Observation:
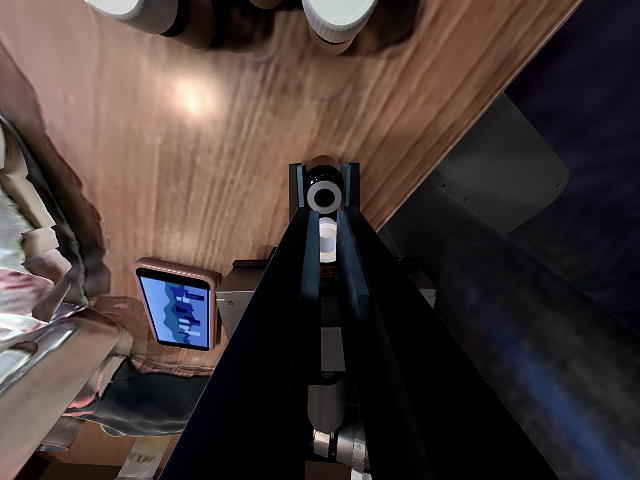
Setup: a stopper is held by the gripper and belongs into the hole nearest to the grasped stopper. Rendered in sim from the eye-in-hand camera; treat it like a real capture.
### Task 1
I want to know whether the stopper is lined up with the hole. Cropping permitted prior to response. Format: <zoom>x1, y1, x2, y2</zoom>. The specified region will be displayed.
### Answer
<zoom>260, 190, 370, 300</zoom>
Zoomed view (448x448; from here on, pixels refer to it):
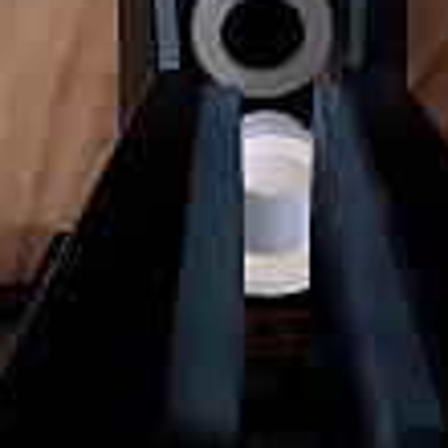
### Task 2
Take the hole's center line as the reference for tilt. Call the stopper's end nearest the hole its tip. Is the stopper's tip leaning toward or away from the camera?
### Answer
It's leaning away from the camera.
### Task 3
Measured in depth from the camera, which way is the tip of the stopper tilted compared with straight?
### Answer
Away from the camera
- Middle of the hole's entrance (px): [263, 35]
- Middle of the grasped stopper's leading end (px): [265, 155]
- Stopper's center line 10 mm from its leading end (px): [269, 206]
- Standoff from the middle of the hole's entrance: 29.7 mm
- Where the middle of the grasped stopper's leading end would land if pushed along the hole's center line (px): [260, 35]
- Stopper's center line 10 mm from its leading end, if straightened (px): [268, 213]
